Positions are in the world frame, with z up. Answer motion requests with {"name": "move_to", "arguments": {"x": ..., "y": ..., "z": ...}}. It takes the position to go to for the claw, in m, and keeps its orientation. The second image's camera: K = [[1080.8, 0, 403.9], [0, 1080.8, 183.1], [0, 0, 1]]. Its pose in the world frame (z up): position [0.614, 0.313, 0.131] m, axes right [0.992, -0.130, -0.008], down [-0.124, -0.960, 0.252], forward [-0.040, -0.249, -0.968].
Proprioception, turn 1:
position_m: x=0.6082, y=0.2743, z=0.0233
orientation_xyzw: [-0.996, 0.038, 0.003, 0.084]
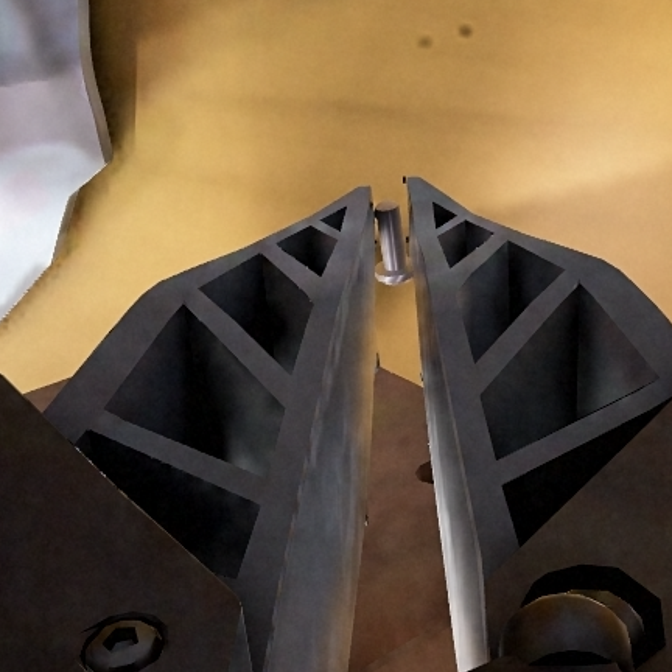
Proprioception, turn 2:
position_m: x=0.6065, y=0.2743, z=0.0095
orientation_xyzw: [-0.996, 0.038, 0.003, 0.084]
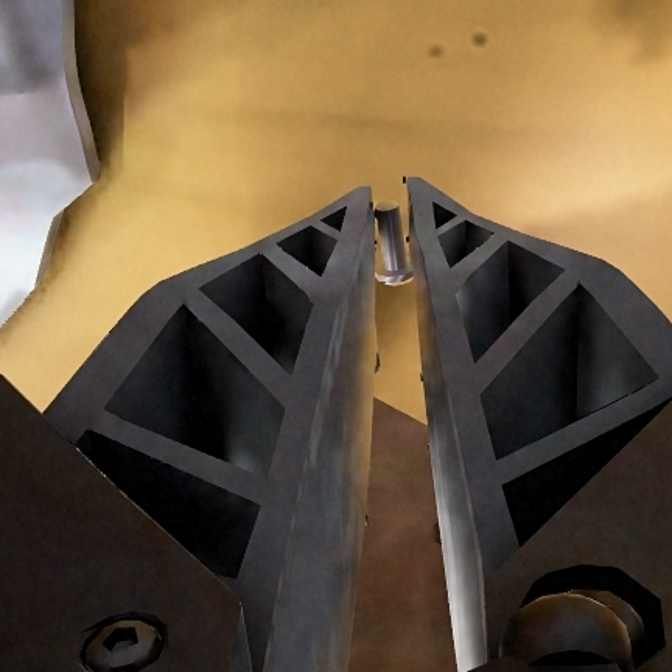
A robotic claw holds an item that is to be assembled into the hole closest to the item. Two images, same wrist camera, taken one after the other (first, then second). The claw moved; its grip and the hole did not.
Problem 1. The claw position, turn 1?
x=0.6082, y=0.2743, z=0.0233

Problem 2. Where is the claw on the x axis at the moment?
0.6065 m

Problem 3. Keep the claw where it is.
{"name": "move_to", "arguments": {"x": 0.6065, "y": 0.2743, "z": 0.0095}}
